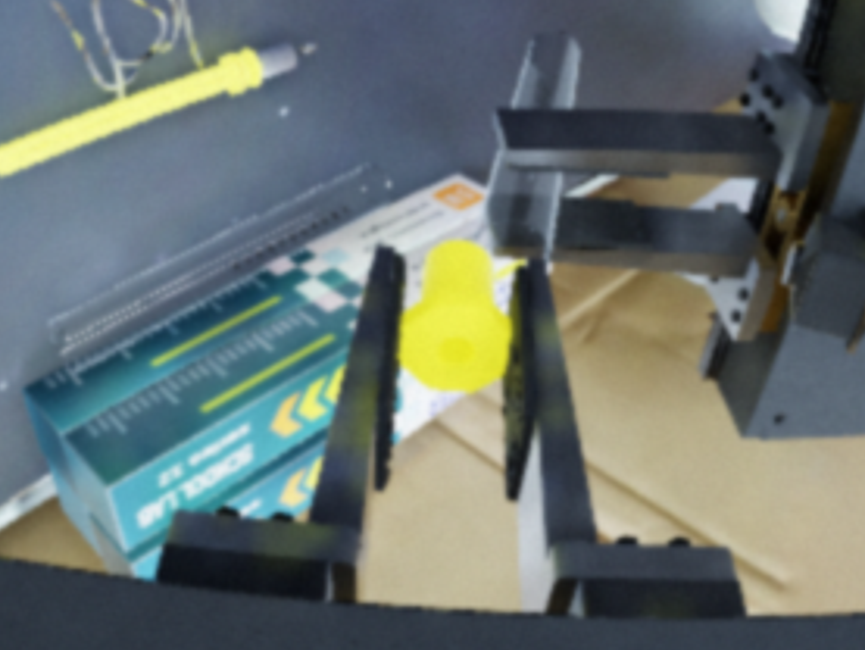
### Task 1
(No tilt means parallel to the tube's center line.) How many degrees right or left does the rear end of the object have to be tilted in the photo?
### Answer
9° left.

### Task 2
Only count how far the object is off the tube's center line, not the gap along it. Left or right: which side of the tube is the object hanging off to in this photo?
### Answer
left

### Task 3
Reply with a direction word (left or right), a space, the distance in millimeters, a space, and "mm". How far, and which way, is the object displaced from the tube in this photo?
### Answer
left 10.8 mm
